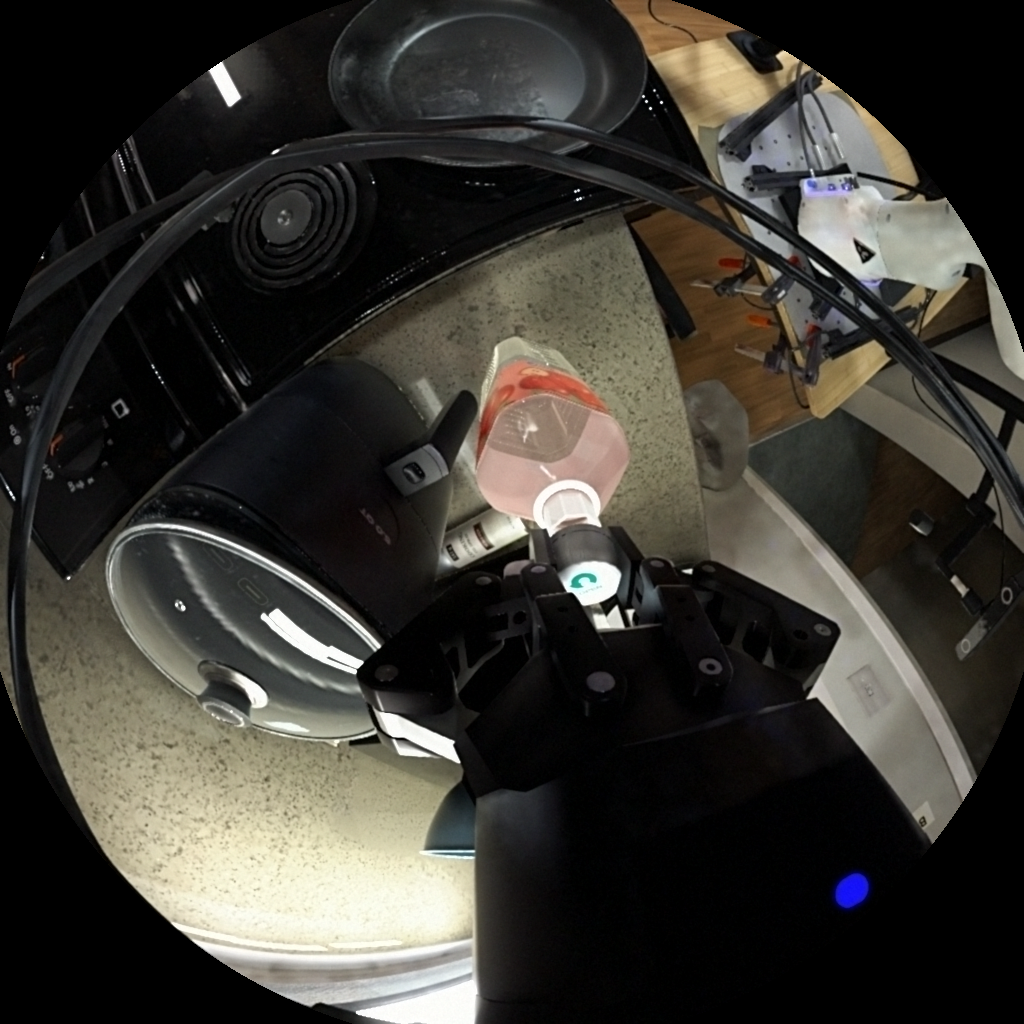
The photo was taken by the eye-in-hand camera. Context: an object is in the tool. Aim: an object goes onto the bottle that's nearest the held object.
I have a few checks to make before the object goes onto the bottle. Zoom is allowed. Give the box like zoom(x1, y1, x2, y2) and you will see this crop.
zoom(540, 490, 650, 600)
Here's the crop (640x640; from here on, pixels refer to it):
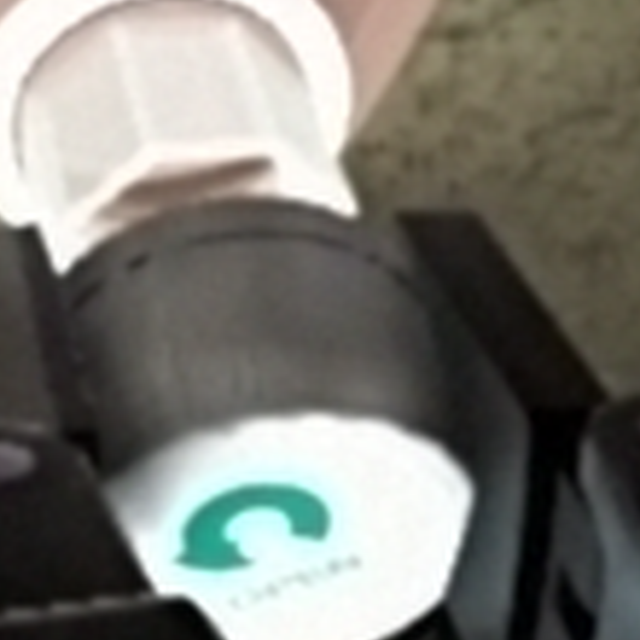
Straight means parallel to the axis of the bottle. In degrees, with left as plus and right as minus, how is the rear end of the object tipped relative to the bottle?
+4°
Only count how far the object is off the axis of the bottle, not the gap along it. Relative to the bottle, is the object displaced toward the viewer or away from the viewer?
Away from the viewer
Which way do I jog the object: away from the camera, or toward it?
toward
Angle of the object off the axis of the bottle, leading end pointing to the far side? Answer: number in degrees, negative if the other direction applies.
-4
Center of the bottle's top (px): x=202, y=268
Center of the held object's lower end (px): x=225, y=344
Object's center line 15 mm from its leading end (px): x=254, y=493
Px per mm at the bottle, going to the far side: 9.9
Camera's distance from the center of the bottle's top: 16.6 cm
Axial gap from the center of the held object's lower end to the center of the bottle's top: 4 mm
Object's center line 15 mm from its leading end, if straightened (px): x=265, y=479
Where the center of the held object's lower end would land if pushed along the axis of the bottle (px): x=216, y=312
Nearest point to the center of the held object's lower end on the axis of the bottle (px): x=211, y=300
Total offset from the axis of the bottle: 5 mm
